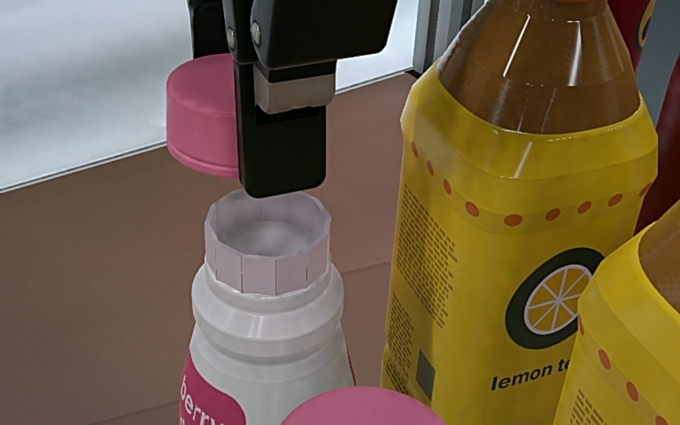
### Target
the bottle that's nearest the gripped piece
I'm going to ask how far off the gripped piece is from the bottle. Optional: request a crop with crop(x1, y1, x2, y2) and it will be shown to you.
crop(90, 30, 420, 360)
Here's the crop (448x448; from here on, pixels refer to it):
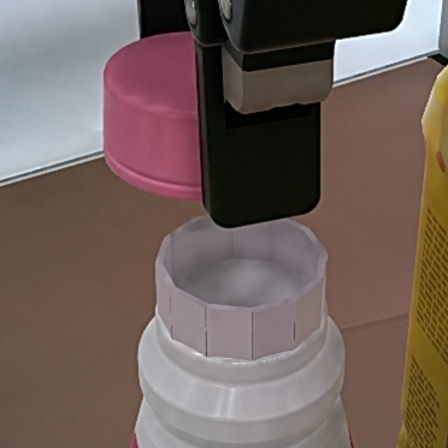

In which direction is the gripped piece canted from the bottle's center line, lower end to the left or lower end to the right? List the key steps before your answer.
Lower end at [202, 154]
10 mm back along its center line: [203, 110]
If it were straight, that would be at [201, 111]
The difference has a component of 1.9 px to the right
At about 5.08 px/mm, that's 1.9 / 5.08 = 0.4 mm
Its top leans asin(0.4 / 10) = 2° that way, so its lower end points to the left
=> left

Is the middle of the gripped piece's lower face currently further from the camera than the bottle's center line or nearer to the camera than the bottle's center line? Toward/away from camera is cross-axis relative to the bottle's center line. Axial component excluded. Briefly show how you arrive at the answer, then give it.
Lower end at [202, 154], bottle at [242, 258]
Gap along the axis ≈ 12.7 mm
Pushed straight on, it lands at [203, 206]
Its miss has a component of 52.4 px further from the camera
Scale that way ≈ 2.88 px/mm
Offset = 52.4 / 2.88 = 18.2 mm
=> further

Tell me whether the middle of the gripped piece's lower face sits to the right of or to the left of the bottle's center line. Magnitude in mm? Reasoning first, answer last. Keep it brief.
Lower end at [202, 154], bottle at [242, 258]
Gap along the axis ≈ 12.7 mm
Pushed straight on, it lands at [203, 206]
Its miss has a component of 37.6 px to the left
Scale that way ≈ 4.96 px/mm
Offset = 37.6 / 4.96 = 7.6 mm
=> left, 7.6 mm

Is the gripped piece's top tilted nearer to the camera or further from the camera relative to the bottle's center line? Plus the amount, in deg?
further, 4 degrees

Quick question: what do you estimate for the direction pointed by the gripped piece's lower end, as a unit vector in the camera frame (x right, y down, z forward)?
[-0.08, 0.84, 0.53]

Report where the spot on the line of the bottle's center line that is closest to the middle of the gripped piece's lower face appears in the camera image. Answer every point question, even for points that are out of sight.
[242, 205]
